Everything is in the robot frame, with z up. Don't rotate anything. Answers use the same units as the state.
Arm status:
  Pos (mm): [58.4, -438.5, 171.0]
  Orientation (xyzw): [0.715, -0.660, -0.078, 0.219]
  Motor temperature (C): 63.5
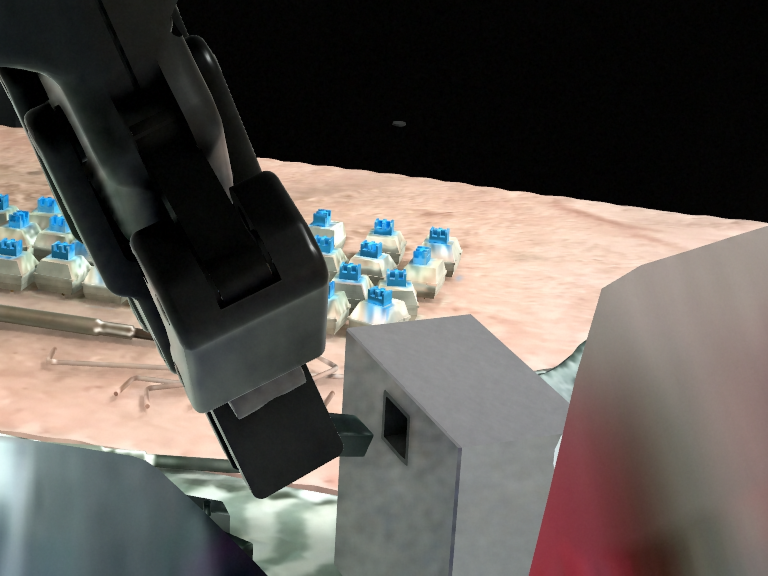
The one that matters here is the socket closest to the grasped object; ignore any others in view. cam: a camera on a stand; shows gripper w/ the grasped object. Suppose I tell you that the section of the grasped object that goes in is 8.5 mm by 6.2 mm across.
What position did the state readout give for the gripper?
[58.4, -438.5, 171.0]
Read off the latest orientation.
[0.715, -0.660, -0.078, 0.219]
